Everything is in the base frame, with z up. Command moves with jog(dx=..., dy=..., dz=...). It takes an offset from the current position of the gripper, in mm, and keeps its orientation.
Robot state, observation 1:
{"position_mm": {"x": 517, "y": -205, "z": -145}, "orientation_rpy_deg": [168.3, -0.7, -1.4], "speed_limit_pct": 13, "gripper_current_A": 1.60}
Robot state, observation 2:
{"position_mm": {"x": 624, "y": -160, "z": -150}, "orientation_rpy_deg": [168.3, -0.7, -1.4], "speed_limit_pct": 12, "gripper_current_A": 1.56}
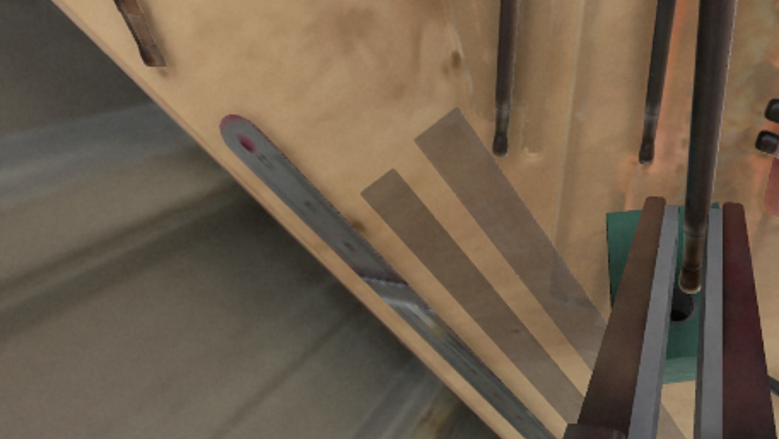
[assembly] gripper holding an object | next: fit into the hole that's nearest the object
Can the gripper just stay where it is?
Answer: jog(dx=0, dy=0, dz=0)
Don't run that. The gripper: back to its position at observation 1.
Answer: jog(dx=-107, dy=-45, dz=5)
